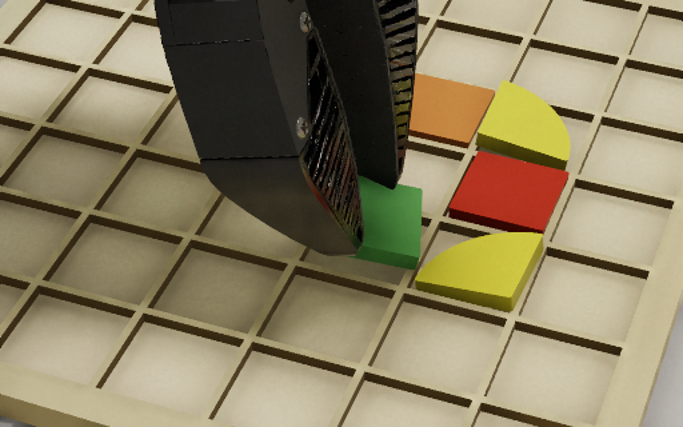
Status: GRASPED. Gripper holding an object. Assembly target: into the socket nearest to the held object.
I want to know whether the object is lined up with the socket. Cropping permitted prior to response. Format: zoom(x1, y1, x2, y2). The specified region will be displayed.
zoom(230, 130, 450, 350)
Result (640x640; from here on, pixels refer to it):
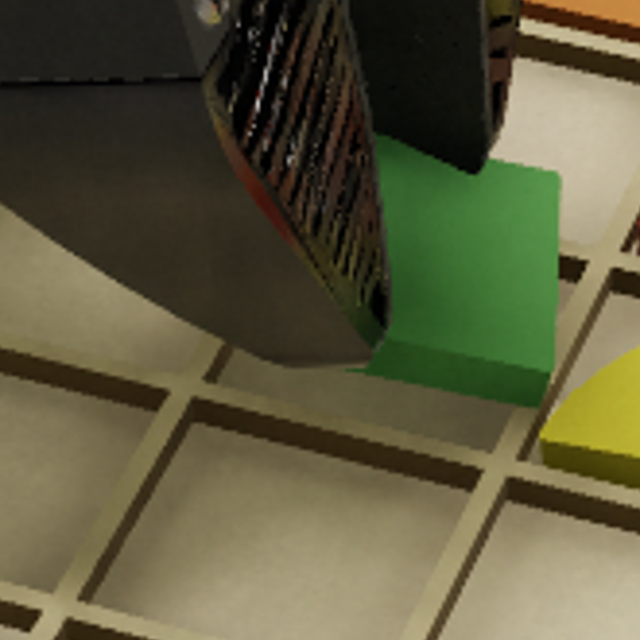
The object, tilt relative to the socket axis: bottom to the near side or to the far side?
Far side
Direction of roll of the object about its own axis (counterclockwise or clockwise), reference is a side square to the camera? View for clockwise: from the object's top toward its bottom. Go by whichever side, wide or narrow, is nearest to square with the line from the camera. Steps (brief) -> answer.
Across its bottom, its midline runs from (261, 249) to (544, 308)
Square to the camera, that would run from (265, 232) to (541, 325)
So it's rolled about 10° counterclockwise
So: Counterclockwise
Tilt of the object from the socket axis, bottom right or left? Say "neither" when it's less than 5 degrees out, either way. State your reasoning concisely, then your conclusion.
Bottom at (403, 278)
10 mm back along its center line: (430, 200)
If it were straight, that would be at (404, 194)
The difference has a component of 25.3 px right
At about 11.2 px/mm, that's 25.3 / 11.2 = 2.3 mm
Its top leans asin(2.3 / 10) = 13° that way, so its bottom points left
So: Left
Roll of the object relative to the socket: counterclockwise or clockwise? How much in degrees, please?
Counterclockwise, 17 degrees
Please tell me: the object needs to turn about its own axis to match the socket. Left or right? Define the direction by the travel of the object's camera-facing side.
Left
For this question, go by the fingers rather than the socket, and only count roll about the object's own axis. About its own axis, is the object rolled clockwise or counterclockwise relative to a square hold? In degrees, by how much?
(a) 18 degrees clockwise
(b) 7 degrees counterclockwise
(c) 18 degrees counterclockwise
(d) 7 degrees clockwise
c
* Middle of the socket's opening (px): (398, 320)
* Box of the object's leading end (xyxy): [252, 151, 548, 410]
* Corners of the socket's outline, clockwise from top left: (308, 192), (592, 260), (493, 455), (198, 381)
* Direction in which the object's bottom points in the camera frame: [-0.23, 0.70, 0.67]
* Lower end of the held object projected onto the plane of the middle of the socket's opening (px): (402, 323)
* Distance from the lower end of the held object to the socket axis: 0.6 mm
